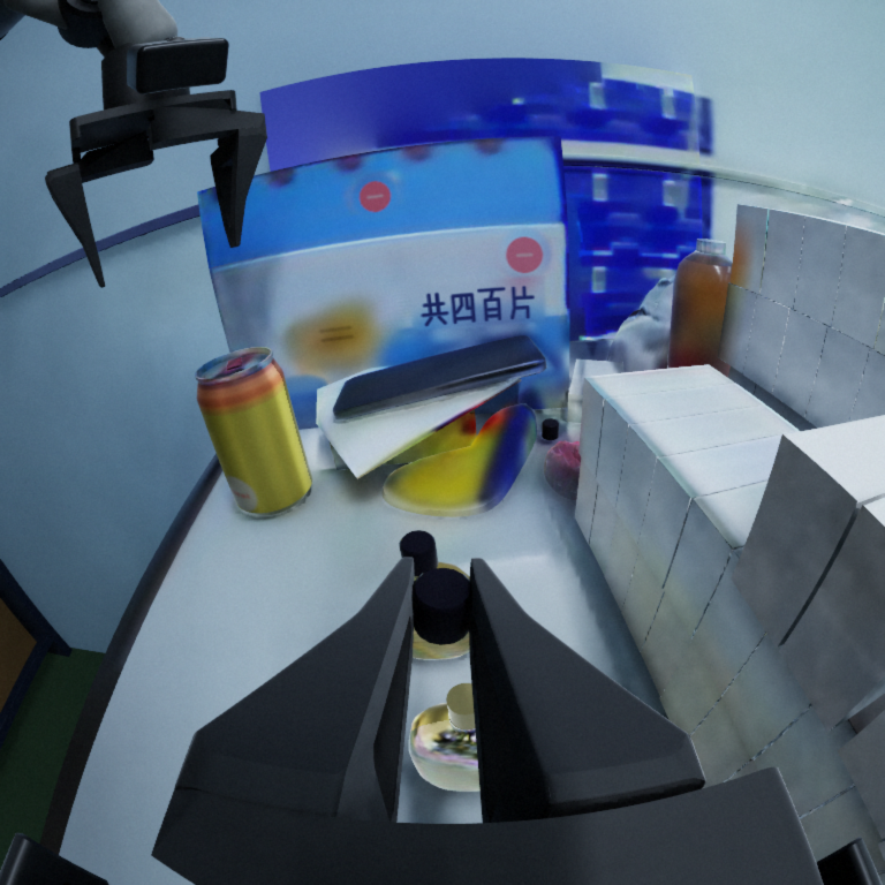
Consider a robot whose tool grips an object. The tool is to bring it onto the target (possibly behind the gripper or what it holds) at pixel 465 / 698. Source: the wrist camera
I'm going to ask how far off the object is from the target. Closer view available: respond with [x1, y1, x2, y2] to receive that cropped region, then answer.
[370, 540, 580, 750]
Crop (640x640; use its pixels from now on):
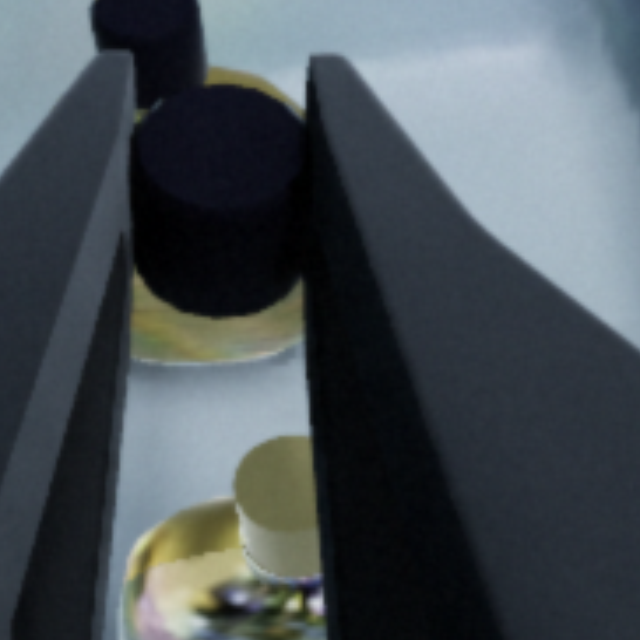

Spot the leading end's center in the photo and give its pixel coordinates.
[220, 250]

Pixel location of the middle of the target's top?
[290, 482]

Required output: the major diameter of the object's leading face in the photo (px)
179 px

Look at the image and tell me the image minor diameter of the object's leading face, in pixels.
138 px

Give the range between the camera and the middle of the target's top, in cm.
14.6 cm

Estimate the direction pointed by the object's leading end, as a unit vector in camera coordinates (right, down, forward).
[-0.01, 0.86, 0.51]

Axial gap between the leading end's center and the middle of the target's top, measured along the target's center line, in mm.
33.2 mm

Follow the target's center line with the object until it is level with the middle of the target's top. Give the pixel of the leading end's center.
[253, 436]

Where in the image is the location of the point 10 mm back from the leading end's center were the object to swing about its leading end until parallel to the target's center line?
[208, 176]

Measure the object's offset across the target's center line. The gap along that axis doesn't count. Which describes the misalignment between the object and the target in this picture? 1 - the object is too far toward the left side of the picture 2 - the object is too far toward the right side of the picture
1

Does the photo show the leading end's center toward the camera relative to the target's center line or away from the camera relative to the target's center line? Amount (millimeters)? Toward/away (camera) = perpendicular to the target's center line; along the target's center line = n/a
Away, 6.2 mm

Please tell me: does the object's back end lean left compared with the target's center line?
No

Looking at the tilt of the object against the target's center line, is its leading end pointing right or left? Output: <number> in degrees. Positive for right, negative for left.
-6.3
